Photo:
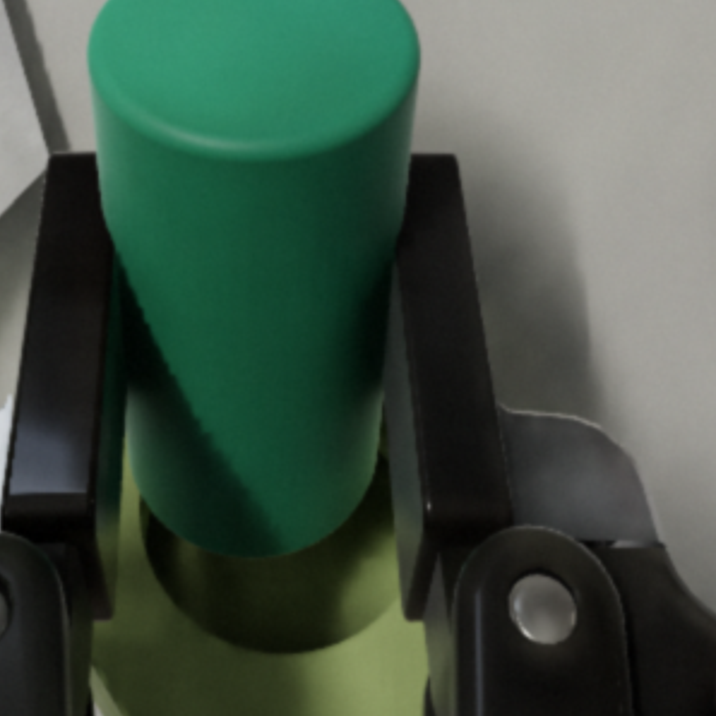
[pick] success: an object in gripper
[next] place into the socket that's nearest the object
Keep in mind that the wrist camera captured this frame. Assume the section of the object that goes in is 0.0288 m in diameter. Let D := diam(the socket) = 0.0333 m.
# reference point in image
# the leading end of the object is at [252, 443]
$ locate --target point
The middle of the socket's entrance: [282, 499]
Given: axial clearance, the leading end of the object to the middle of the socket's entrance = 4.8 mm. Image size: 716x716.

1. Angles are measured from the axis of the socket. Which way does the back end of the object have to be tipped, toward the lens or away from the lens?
Toward the lens
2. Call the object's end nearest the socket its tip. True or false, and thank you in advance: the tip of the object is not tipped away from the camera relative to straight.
True
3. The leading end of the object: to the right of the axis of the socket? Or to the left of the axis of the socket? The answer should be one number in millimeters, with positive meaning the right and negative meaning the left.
-3
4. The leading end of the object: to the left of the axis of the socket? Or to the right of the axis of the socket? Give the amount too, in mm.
3 mm left
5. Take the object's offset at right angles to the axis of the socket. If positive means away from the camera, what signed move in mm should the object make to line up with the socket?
-5 mm
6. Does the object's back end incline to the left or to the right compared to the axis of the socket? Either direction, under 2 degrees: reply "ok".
ok
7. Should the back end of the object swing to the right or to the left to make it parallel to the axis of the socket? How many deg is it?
1 degree left
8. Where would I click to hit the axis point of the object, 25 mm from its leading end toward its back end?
[253, 305]
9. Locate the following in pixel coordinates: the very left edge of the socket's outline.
[139, 500]
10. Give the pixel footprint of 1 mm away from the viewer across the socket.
8.5
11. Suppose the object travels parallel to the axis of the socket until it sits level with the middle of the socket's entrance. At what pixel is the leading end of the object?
[253, 461]
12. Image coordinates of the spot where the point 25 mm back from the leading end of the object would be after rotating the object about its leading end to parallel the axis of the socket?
[249, 332]
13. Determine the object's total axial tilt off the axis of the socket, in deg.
7
